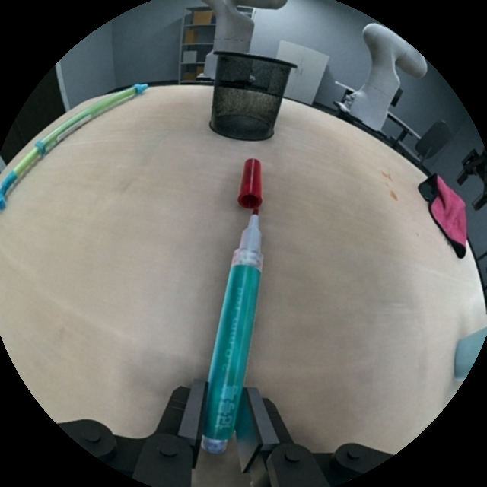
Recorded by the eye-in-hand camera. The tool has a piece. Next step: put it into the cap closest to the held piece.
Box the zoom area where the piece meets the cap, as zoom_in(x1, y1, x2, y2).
zoom_in(210, 150, 310, 250)
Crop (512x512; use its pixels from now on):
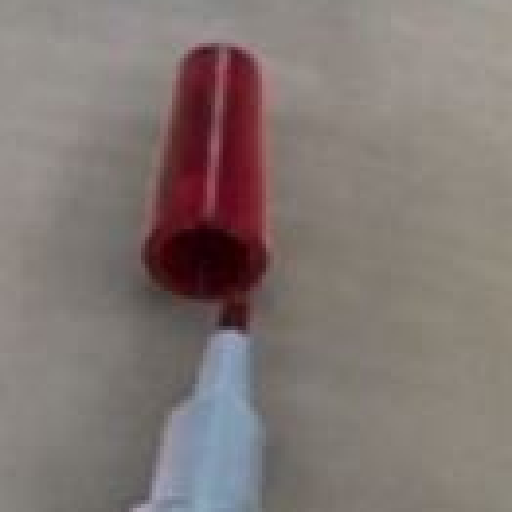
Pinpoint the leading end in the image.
[237, 301]
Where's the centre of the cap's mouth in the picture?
[204, 260]
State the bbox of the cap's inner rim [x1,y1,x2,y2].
[157, 227, 252, 292]
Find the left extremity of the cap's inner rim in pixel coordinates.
[157, 258]
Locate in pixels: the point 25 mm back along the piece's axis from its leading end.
[210, 464]
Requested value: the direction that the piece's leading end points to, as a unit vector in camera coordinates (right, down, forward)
[0.16, -0.84, 0.52]
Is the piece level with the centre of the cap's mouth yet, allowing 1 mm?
no
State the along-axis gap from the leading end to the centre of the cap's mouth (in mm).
7 mm
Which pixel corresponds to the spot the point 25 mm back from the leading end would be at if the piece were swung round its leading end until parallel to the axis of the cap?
[228, 469]
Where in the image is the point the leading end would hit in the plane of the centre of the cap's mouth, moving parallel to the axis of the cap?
[239, 263]
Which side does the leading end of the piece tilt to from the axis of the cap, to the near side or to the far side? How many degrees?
far side, 1.5°
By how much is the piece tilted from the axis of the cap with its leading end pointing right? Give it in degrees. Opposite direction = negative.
+4.7
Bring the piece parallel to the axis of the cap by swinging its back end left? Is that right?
no
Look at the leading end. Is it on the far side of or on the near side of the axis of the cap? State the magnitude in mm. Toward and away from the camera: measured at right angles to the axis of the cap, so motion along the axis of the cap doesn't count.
0 mm
